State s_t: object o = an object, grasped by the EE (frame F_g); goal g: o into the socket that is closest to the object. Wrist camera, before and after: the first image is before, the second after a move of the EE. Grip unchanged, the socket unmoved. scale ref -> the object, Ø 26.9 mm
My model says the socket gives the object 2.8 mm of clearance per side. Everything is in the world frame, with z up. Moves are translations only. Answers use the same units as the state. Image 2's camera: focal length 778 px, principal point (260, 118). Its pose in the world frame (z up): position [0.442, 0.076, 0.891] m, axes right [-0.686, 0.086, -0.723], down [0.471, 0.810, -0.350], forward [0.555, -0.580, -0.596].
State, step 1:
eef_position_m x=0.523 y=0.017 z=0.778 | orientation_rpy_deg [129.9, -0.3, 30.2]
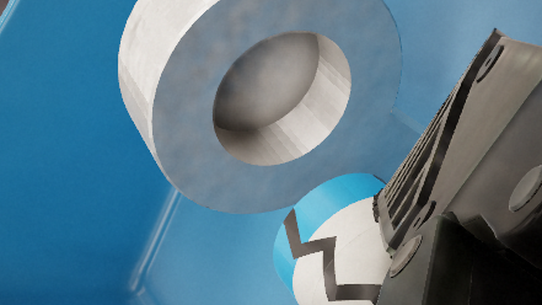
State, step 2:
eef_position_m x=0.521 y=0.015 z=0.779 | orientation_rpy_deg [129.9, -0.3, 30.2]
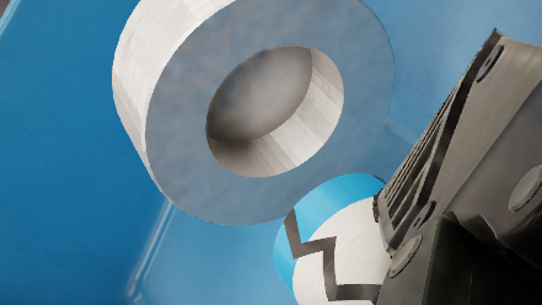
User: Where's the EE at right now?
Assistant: x=0.521 y=0.015 z=0.779

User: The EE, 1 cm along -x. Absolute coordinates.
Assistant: x=0.511 y=0.015 z=0.779

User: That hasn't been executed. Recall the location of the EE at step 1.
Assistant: x=0.523 y=0.017 z=0.778
